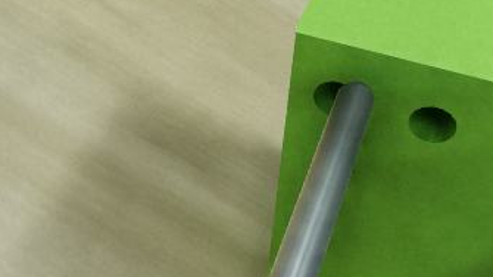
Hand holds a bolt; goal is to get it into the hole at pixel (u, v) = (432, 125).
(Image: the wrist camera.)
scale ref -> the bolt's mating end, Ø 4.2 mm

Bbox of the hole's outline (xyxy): [408, 106, 457, 142]

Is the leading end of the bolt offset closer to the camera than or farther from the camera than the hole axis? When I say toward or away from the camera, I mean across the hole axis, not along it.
Closer
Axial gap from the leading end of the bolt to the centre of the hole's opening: 1.1 mm

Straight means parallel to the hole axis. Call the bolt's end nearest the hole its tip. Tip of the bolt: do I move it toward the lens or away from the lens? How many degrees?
Away from the lens, 4°

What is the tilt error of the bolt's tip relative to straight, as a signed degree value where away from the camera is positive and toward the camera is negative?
-4°
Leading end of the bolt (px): (358, 91)
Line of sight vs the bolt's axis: 45°

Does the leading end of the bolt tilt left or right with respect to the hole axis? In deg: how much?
0°
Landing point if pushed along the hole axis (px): (360, 84)
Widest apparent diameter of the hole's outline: 49 px
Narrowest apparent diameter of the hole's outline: 35 px
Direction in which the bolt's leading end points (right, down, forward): [0.30, -0.71, 0.64]

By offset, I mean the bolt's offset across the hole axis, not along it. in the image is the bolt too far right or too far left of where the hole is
too far left
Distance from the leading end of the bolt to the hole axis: 9.6 mm
